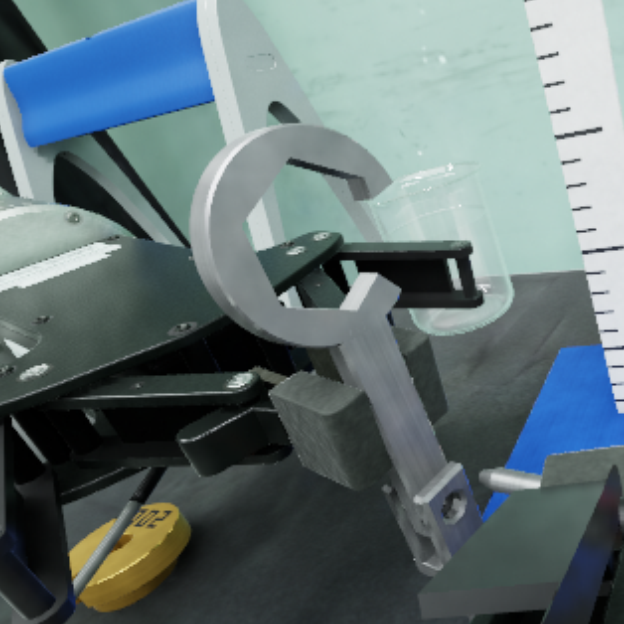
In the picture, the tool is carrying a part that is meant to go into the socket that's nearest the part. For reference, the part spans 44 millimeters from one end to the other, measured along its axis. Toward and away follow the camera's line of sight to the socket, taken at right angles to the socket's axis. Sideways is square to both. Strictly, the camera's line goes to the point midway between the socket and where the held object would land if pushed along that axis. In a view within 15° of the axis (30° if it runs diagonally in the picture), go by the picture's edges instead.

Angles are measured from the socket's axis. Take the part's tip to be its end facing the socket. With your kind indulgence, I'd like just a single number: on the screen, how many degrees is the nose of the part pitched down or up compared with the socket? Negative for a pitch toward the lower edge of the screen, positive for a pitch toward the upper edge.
-4°
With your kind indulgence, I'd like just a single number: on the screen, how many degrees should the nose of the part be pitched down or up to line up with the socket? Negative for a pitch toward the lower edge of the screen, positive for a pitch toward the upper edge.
+4°
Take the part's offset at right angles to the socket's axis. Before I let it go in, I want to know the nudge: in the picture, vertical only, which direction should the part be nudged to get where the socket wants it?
Down
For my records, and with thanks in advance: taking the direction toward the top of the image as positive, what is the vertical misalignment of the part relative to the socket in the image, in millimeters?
+7.3 mm
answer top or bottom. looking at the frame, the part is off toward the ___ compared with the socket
top
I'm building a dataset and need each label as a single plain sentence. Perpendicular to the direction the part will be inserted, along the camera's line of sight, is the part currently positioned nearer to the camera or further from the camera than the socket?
It is positioned further from the camera.
